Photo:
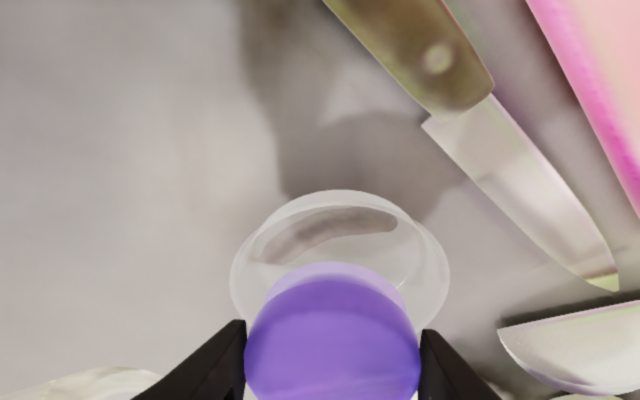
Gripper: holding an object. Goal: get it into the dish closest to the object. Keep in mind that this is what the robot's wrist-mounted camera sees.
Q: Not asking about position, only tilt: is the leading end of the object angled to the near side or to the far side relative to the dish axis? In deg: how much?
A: Far side, 8 deg

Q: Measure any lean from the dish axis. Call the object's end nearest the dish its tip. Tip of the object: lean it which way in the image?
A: Left

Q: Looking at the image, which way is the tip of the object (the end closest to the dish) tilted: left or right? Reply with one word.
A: right

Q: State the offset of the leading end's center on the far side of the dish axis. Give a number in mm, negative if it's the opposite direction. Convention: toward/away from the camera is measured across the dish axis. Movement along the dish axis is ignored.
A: 1

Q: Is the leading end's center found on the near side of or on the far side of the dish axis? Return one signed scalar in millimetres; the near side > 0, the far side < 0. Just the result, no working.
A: -1

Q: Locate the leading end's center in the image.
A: x=333, y=320

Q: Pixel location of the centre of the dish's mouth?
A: x=339, y=288

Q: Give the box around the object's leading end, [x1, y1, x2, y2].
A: [261, 261, 406, 371]

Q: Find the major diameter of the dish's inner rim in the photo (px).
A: 207 px

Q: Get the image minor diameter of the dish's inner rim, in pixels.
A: 146 px

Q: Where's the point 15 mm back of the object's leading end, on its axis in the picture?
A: x=331, y=364

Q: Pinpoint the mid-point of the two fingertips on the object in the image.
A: x=332, y=344

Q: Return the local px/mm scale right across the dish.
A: 3.6

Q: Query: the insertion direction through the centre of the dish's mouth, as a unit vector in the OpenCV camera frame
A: [-0.01, -0.59, 0.81]

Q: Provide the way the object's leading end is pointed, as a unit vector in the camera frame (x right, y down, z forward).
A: [0.06, -0.47, 0.88]

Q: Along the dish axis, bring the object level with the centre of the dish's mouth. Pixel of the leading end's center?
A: x=332, y=290

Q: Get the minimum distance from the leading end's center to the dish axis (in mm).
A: 2 mm

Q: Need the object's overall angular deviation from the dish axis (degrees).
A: 9 deg
